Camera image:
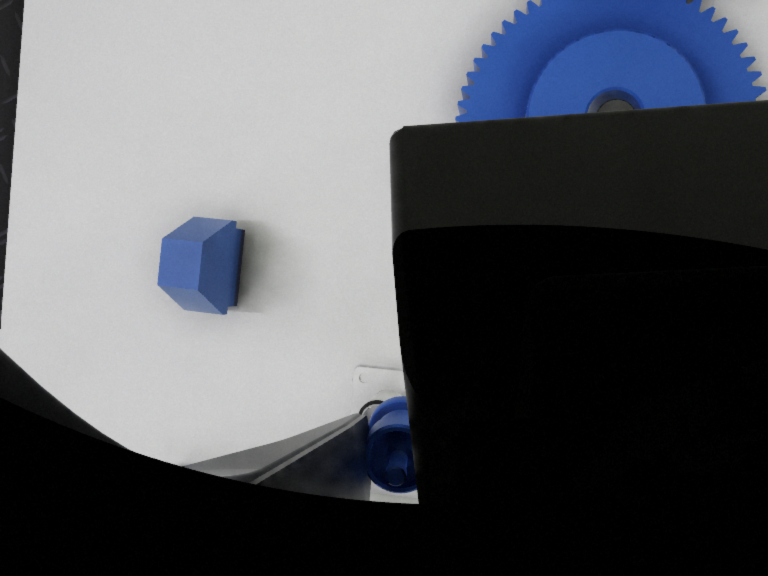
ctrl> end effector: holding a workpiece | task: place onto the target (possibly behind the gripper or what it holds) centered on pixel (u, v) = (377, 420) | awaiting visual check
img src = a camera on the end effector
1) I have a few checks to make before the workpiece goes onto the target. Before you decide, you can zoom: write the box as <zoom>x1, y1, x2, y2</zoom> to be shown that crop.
<zoom>320, 340, 480, 500</zoom>
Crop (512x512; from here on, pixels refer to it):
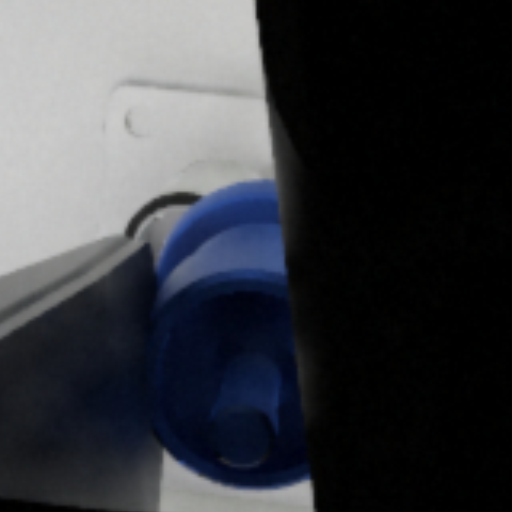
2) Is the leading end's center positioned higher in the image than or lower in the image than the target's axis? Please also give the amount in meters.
0.0014 m lower
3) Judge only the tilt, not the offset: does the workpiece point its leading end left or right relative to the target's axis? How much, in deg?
3.8° left
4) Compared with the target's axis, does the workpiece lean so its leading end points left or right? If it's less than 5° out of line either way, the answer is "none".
none
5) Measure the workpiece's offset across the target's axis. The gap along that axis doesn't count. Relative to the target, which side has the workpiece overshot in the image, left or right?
Right
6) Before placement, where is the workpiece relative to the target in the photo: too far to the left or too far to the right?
It's too far to the right.
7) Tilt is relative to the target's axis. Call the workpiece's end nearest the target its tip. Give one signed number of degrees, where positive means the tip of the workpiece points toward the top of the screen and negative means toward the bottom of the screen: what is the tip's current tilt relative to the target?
9.1
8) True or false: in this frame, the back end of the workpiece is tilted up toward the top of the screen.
False
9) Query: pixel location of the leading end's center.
[269, 286]
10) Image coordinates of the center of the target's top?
[182, 258]
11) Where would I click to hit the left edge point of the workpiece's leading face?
[155, 285]
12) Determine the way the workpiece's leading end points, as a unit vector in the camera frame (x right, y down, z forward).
[0.10, -0.17, 0.98]
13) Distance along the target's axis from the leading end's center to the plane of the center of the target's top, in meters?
Unclear when looking along the axis: roughly 0.0000 to 0.0140 m. A side view would help.
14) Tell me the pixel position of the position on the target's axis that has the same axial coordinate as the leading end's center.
[179, 262]
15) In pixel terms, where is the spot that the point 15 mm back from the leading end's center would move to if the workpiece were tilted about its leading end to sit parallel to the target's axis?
[234, 341]
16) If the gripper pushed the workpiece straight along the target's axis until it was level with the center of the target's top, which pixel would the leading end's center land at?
[272, 282]
